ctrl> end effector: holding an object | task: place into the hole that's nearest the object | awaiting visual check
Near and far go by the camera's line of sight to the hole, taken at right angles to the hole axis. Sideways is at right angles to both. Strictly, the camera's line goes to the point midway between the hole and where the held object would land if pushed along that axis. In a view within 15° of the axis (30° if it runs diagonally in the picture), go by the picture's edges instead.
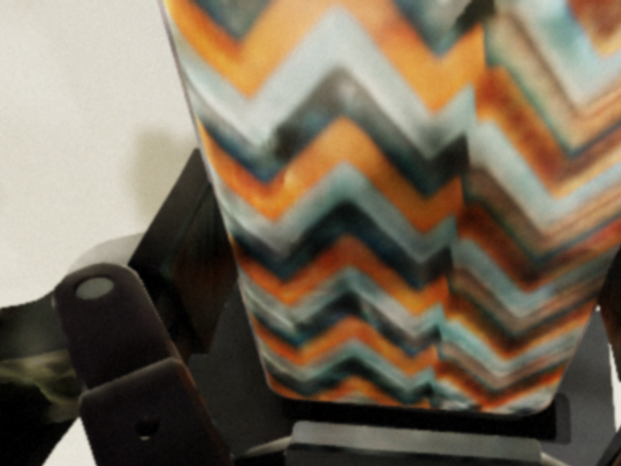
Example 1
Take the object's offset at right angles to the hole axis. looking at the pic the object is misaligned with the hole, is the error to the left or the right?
to the left

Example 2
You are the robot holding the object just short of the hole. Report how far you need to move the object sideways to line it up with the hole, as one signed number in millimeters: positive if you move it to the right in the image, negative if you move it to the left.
+8.2 mm

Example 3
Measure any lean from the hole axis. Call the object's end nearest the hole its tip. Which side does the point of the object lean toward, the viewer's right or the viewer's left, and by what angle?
The viewer's right, 10.0°

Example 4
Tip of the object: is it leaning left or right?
Right.

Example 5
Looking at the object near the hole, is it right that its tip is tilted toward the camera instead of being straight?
Yes

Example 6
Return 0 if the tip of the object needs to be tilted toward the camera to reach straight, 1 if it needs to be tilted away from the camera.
1
